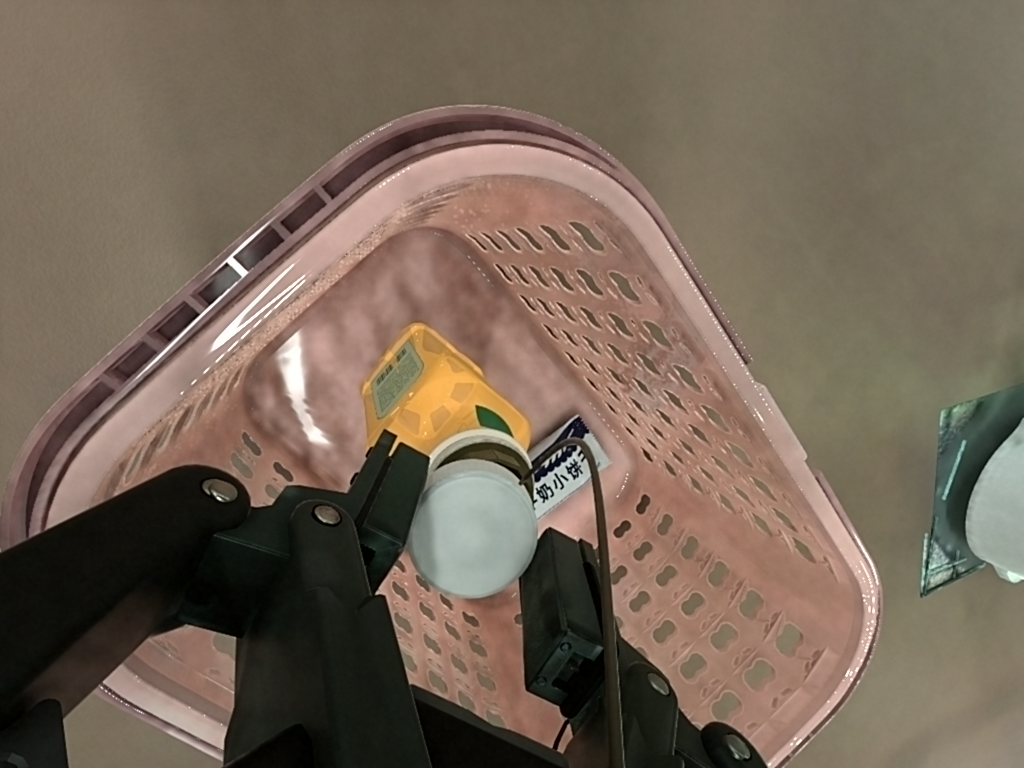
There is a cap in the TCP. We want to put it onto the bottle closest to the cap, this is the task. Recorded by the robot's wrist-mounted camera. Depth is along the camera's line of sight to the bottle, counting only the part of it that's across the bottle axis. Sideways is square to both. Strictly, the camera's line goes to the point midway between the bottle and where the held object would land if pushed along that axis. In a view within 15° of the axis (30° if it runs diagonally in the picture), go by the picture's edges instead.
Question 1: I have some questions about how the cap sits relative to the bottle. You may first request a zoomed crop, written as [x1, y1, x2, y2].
[350, 460, 570, 680]
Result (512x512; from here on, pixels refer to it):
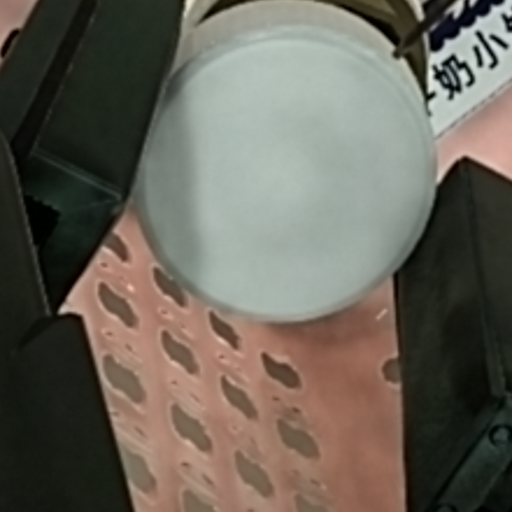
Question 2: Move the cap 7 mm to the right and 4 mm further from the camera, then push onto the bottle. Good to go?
No. Swing the cap's back end 5° to the right and 14° further from the camera, pivoting on its leading end. Then make that move, and push it straight on.
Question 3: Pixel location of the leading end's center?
(281, 142)
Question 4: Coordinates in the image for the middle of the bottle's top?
(319, 105)
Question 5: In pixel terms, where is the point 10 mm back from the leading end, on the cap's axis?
(285, 169)
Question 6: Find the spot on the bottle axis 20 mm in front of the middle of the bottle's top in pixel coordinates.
(360, 181)
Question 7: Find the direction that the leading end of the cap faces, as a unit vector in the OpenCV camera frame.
[-0.13, -0.09, 0.99]
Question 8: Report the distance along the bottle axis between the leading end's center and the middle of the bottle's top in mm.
10 mm
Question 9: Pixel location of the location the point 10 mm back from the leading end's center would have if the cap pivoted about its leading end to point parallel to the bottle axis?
(300, 182)
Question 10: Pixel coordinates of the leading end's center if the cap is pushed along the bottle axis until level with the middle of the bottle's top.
(265, 107)
